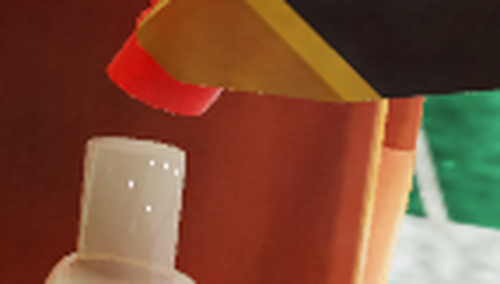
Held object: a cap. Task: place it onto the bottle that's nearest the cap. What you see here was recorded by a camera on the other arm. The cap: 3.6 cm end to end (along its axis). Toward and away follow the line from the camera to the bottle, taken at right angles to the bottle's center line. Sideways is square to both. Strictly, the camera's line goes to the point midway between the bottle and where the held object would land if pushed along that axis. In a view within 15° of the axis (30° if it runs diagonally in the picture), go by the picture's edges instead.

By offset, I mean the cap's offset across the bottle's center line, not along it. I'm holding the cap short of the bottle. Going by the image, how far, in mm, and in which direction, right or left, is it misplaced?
2 mm, right
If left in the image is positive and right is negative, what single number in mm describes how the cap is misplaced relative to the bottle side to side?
-2 mm
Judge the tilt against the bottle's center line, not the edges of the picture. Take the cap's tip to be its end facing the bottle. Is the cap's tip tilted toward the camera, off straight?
No.
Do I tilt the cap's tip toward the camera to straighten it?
Yes.
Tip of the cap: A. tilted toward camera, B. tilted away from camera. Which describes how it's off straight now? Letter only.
B
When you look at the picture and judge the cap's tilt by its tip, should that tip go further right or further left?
The tip should go further right.
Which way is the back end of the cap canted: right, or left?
It's canted right.
